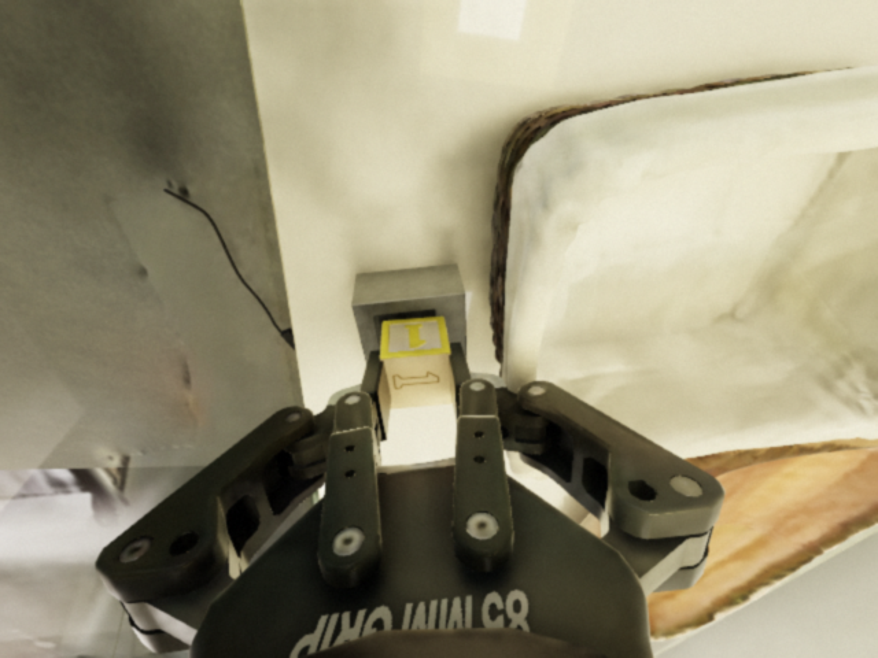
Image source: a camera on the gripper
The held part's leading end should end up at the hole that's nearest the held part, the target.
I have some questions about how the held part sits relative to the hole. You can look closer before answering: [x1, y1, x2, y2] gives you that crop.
[370, 280, 510, 420]
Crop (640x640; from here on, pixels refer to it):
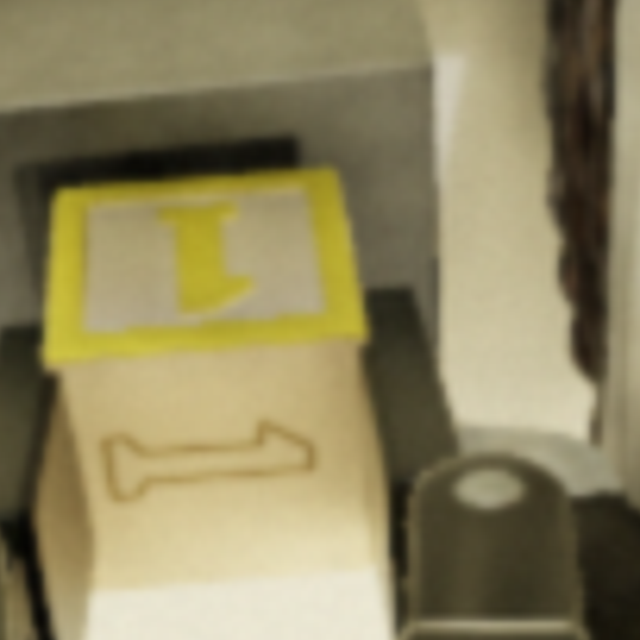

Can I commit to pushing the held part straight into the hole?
Not yet. Tilt the held part's tail end 4° to the far side, pivoting on its leading end. Shift the held part 3 mm left and 2 mm to the near side. Then push it straight in.

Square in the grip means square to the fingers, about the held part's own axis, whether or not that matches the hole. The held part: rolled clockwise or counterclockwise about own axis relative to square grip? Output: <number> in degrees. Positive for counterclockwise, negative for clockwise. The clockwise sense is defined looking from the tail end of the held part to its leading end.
-1

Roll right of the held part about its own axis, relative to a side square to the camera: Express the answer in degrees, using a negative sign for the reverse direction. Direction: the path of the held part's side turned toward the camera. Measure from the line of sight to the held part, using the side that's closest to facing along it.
-2
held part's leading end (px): x=206, y=291
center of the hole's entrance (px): x=173, y=264
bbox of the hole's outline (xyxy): [8, 133, 320, 383]
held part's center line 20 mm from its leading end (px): x=211, y=407
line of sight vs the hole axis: 39°
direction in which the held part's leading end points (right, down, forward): [-0.08, -0.55, 0.83]
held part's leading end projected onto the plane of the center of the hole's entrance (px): x=205, y=274
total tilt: 4°
